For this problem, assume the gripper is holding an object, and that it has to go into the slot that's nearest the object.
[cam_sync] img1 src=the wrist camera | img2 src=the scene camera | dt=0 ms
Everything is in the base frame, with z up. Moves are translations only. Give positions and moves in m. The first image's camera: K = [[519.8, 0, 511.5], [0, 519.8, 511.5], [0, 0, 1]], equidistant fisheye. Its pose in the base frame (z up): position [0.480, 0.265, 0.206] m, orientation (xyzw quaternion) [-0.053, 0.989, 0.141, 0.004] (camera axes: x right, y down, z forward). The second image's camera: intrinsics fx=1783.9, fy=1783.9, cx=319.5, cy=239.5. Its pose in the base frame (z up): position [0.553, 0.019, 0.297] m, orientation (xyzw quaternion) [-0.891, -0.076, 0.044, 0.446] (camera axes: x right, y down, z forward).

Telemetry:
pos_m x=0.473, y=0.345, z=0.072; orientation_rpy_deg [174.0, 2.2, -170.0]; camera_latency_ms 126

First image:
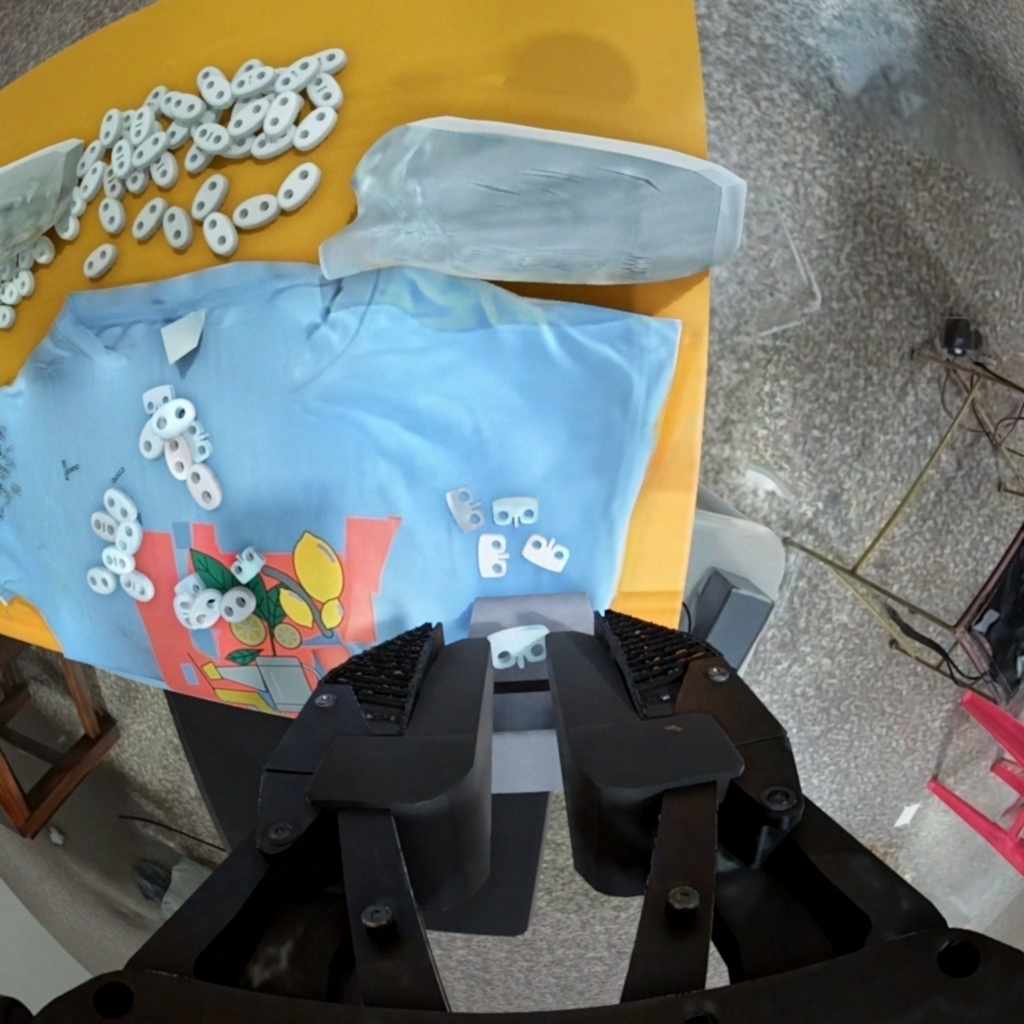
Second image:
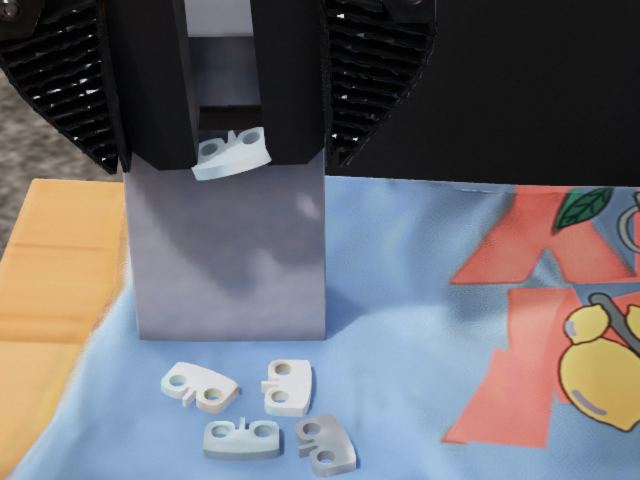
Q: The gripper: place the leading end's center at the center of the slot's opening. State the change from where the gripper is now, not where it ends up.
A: x=0.001, y=0.008, z=0.000
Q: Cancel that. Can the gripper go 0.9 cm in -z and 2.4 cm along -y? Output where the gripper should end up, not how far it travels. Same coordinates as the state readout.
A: x=0.473, y=0.321, z=0.063
